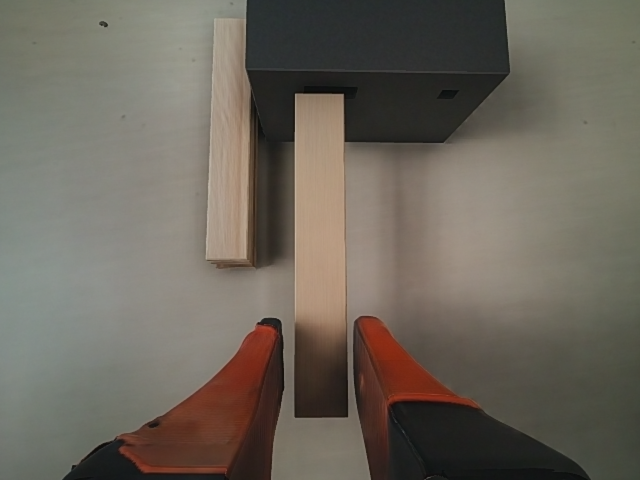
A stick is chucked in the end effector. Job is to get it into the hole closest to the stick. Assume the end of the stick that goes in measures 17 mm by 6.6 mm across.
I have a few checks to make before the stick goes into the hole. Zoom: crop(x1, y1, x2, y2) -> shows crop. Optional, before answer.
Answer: crop(200, 30, 430, 260)
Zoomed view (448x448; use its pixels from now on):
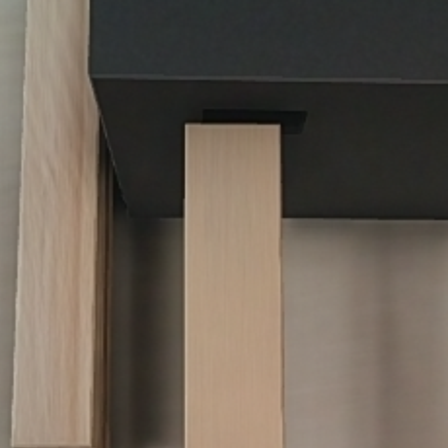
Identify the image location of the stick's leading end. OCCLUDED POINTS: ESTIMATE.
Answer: (232, 131)
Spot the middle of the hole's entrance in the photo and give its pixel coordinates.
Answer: (253, 122)
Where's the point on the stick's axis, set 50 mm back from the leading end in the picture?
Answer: (233, 405)
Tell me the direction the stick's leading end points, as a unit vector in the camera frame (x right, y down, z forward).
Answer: [0.00, -0.99, 0.11]
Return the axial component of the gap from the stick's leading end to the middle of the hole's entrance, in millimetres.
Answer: 3 mm
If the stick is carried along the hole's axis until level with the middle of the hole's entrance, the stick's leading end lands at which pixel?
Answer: (232, 117)
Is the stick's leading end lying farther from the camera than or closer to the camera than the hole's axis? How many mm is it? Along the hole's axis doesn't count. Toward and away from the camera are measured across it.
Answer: Closer, 2 mm
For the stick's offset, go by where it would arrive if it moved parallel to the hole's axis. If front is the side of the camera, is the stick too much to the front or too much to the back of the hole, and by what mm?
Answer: Too much to the front, 2 mm.
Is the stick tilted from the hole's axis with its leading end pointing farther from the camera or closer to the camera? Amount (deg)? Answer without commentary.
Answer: Closer, 1°
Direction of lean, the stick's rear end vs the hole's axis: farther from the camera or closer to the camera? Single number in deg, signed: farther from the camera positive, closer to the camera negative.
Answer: 1
